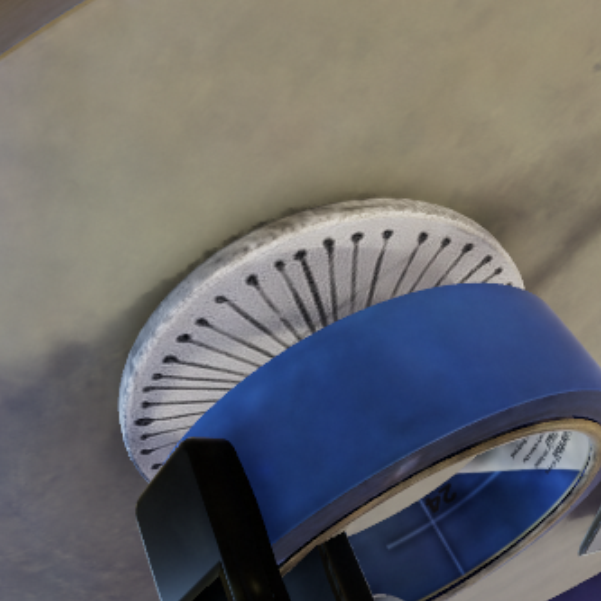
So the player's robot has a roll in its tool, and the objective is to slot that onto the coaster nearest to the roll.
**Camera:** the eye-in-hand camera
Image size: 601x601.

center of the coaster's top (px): (339,396)
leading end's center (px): (373,452)
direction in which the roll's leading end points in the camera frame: [-0.41, -0.78, 0.47]
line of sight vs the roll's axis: 65°
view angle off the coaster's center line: 54°
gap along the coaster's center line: 25 mm
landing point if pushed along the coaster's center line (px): (332,367)
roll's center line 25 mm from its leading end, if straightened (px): (422,556)
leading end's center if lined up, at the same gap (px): (378,479)
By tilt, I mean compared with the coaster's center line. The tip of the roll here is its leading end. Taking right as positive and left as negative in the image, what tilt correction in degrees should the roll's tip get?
4°
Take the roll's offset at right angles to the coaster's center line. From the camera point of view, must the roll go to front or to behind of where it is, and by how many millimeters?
To behind, 11 mm
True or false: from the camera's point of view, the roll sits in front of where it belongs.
True
